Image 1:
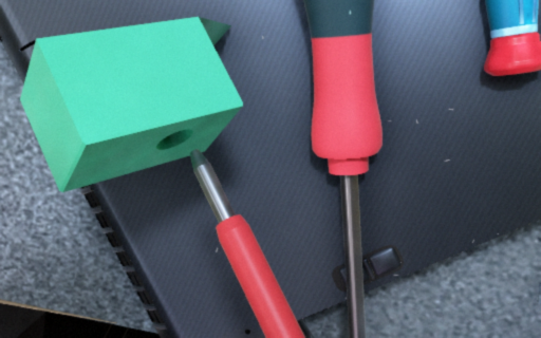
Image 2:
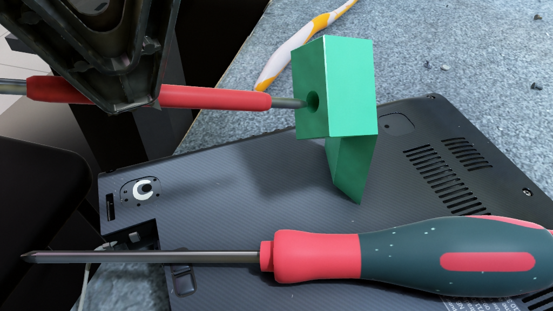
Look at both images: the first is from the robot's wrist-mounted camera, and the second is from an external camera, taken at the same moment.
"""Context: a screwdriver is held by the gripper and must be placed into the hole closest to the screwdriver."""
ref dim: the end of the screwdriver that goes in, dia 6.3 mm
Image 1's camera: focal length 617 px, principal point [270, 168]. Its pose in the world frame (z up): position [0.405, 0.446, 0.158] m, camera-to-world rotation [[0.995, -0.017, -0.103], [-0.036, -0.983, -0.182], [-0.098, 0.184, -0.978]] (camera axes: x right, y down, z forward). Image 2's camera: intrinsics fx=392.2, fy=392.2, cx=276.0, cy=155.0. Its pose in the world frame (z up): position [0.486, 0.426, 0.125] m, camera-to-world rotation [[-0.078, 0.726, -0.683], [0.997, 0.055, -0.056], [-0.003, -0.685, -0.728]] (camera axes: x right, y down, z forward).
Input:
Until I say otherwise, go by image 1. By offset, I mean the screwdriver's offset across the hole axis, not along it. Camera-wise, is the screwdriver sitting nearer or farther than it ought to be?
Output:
nearer

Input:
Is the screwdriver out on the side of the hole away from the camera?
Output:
No

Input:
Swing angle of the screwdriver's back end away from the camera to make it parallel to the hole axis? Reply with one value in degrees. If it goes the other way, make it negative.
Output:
+5

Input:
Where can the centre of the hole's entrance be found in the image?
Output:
[175, 139]

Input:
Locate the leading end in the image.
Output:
[194, 151]

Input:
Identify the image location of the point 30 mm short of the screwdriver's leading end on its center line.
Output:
[258, 282]

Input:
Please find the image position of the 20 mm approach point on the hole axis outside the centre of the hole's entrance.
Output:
[216, 224]

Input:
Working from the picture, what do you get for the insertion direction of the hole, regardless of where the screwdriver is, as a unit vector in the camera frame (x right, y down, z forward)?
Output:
[-0.45, -0.87, 0.21]

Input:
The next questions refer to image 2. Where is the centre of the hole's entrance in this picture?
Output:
[312, 101]

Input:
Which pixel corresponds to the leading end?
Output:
[306, 104]

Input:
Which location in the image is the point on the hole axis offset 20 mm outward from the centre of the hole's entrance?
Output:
[264, 101]

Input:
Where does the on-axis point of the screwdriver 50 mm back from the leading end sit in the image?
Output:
[168, 96]

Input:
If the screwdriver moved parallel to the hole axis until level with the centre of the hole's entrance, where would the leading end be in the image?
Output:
[316, 104]

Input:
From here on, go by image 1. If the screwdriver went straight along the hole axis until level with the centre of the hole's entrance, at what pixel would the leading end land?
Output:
[184, 132]

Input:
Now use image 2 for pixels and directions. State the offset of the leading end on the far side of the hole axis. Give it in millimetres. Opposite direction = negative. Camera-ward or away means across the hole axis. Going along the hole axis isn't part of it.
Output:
-2.8

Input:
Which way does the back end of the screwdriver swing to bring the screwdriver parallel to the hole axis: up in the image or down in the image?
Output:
down

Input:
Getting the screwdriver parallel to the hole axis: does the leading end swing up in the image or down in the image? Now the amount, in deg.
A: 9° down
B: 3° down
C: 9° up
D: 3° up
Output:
D
